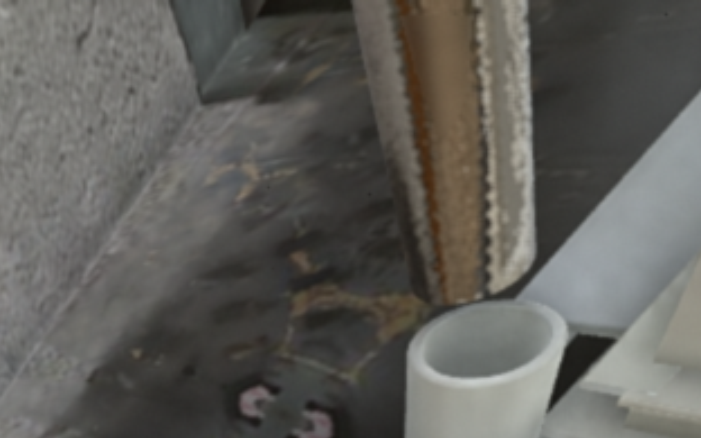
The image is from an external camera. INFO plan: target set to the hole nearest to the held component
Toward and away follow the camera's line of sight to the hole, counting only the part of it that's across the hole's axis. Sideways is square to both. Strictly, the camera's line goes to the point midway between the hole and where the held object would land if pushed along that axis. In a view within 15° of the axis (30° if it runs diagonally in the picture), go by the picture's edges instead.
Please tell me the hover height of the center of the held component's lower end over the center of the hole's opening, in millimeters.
9

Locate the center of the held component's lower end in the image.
[469, 269]

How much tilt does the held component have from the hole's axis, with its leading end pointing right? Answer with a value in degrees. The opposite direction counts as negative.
7.5

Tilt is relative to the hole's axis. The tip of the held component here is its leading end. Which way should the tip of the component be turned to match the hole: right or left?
Left

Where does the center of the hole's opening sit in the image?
[482, 341]

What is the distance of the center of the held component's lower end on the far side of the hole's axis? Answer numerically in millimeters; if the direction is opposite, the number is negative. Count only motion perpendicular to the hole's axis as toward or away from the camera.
8

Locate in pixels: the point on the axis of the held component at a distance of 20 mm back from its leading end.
[458, 172]

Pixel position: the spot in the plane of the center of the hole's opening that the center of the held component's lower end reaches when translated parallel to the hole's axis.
[465, 309]

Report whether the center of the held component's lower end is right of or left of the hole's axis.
Left

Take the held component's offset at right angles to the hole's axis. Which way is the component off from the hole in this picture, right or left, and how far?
Left, 3 mm
